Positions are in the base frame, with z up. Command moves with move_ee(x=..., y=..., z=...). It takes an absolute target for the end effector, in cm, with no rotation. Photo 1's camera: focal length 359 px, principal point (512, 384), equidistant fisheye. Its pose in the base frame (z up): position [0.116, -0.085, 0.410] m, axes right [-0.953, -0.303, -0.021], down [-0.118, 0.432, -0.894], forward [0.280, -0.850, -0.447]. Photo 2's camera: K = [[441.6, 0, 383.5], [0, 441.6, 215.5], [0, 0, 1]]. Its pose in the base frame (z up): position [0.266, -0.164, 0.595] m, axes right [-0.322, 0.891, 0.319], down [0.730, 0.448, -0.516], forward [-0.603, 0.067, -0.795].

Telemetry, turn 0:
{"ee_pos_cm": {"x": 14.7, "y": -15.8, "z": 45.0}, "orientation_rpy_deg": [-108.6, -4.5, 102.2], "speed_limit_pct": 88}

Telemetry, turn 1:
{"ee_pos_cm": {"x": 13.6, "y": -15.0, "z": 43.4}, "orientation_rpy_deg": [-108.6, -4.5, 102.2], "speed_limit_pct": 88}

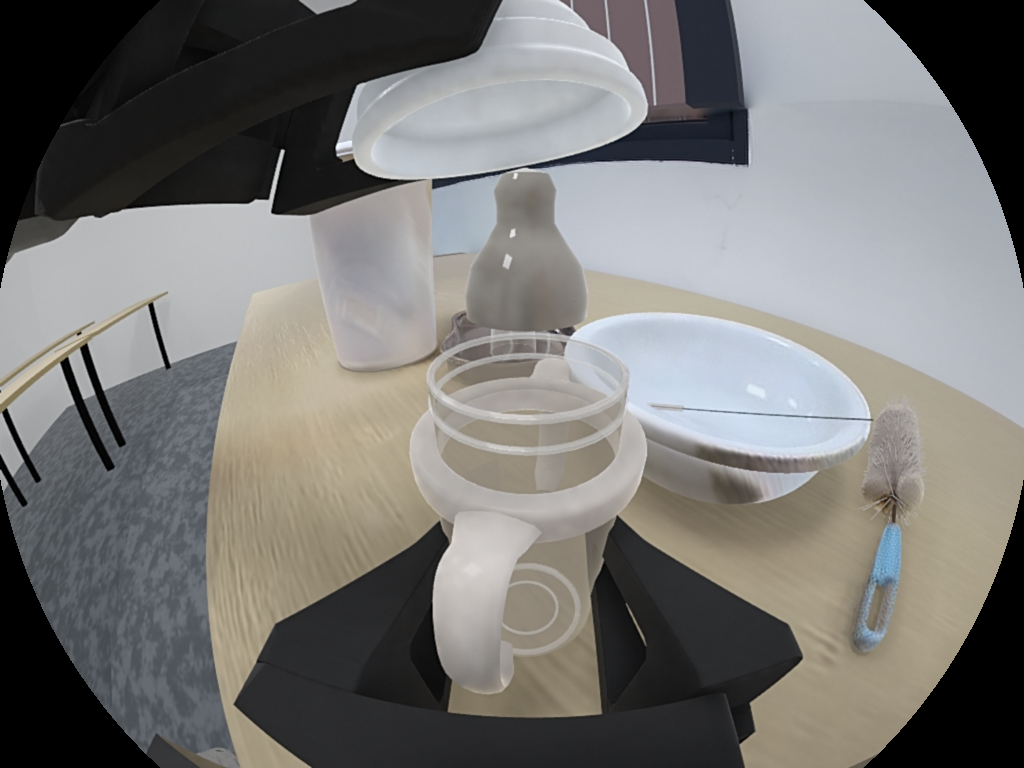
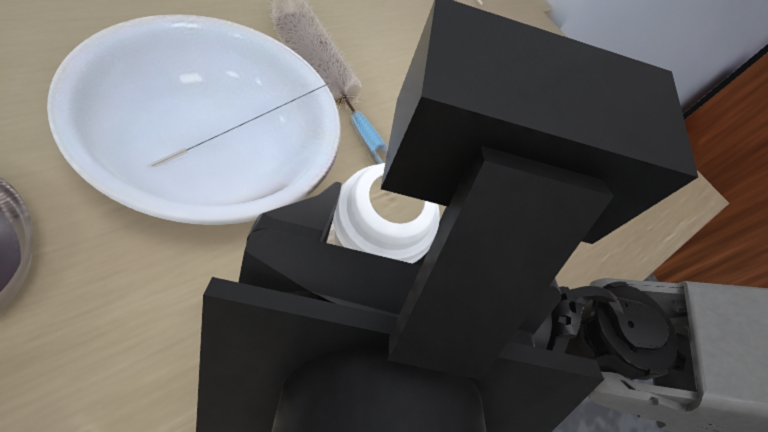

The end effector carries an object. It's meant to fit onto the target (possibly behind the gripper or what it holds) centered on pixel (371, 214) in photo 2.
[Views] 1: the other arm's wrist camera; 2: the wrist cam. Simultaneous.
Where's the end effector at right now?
{"x": 13.6, "y": -15.0, "z": 43.4}

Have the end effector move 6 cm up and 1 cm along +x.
move_ee(x=14.6, y=-15.0, z=49.4)

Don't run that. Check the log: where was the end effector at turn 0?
{"x": 14.7, "y": -15.8, "z": 45.0}
